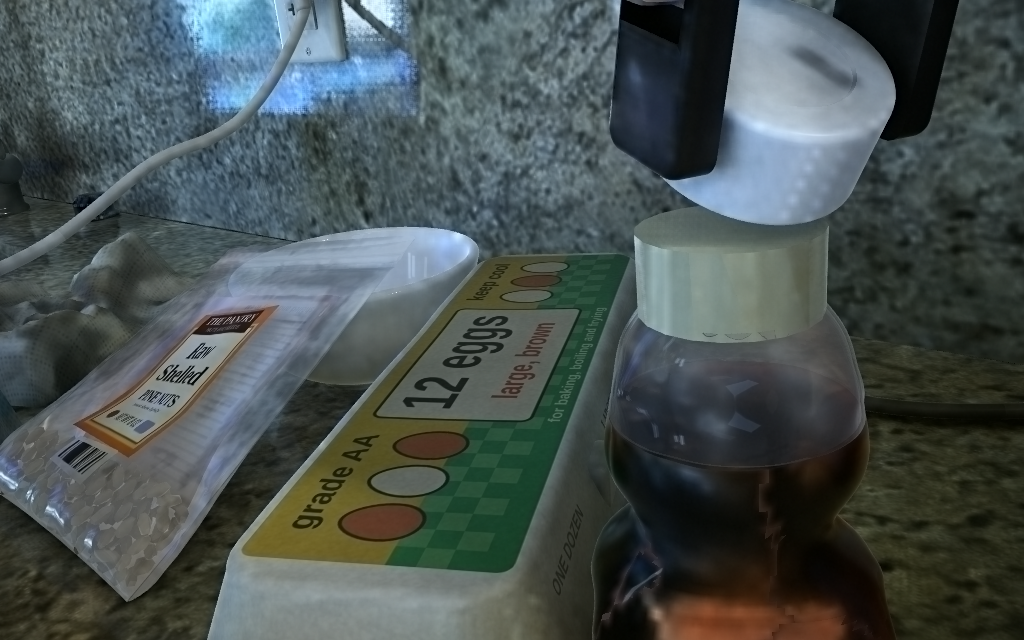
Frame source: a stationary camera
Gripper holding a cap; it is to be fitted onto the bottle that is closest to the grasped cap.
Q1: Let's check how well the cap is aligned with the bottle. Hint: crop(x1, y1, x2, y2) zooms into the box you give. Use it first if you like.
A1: crop(530, 0, 890, 360)
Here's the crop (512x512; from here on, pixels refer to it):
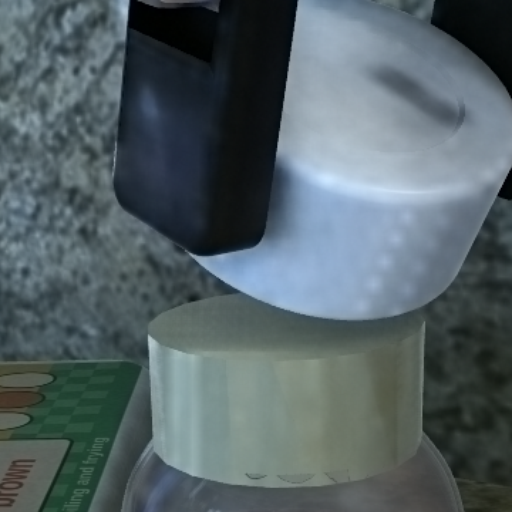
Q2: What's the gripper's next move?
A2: Tilt the cap's upper end 18.6° to the left and 29.1° further from the camera, pivoting on its bottom. Move the cap 3 mm to the left and 2 mm nearer to the camera. Then guide it straight on.
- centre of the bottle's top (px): (281, 321)
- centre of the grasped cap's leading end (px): (306, 206)
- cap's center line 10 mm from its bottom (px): (333, 144)
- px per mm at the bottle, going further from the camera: 2.0
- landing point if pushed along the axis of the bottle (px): (307, 316)
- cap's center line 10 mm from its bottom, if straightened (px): (306, 126)
